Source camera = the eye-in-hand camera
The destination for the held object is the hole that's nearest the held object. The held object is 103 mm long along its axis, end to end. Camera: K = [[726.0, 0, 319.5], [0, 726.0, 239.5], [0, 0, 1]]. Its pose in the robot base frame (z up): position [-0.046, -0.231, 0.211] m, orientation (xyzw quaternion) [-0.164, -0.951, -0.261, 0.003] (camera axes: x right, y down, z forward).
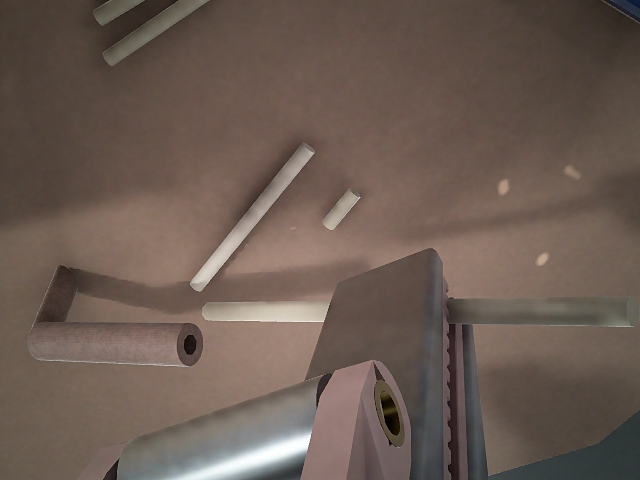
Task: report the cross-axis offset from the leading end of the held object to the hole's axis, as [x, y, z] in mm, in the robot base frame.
[0.7, 10.0, 1.3]
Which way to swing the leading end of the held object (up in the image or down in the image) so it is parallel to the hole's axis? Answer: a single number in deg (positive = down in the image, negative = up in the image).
1
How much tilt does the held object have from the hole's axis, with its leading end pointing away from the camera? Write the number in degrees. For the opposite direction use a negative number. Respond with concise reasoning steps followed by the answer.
If it were straight, the held object would be seen about 53° from end-on
It's seen about 35° from end-on
Its back end leans 53 - 35 = 18° toward the camera, so its leading end points away from the camera
=> 18
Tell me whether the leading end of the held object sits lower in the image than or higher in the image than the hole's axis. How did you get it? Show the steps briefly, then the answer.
Leading end at (209, 311), hole at (190, 344)
Gap along the axis ≈ 10.0 mm
Pushed straight in, it lands at (177, 311)
Its miss has a component of 33.1 px up in the image
Scale that way ≈ 3.97 px/mm
Offset = 33.1 / 3.97 = 8.3 mm
=> higher
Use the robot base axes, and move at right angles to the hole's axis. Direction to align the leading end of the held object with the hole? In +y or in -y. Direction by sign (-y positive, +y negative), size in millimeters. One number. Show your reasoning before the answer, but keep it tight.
Move down in the image ≈ 8.3 mm, along [0.31, 0.74, 0.60]
Move away from the camera ≈ 5.7 mm, along [-0.34, 0.67, -0.65]
y: 8.3 × 0.74 + 5.7 × 0.67 = 10.0 mm
=> -10.0
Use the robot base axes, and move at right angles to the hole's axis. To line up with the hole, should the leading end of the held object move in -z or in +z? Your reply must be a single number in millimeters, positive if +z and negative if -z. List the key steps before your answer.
Move down in the image ≈ 8.3 mm, along [0.31, 0.74, 0.60]
Move away from the camera ≈ 5.7 mm, along [-0.34, 0.67, -0.65]
z: 8.3 × 0.6 + 5.7 × -0.65 = 1.3 mm
=> 1.3
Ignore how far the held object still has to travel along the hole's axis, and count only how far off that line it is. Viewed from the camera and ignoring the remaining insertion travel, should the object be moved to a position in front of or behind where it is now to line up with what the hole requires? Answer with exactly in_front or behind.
behind
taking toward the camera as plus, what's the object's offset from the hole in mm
+5.7 mm
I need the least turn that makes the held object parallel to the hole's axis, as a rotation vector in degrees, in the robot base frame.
[-5, -13, -10]
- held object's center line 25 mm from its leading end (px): (276, 311)
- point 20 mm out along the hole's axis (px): (255, 346)
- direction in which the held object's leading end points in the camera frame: [-0.69, 0.07, 0.72]
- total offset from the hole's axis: 10.1 mm
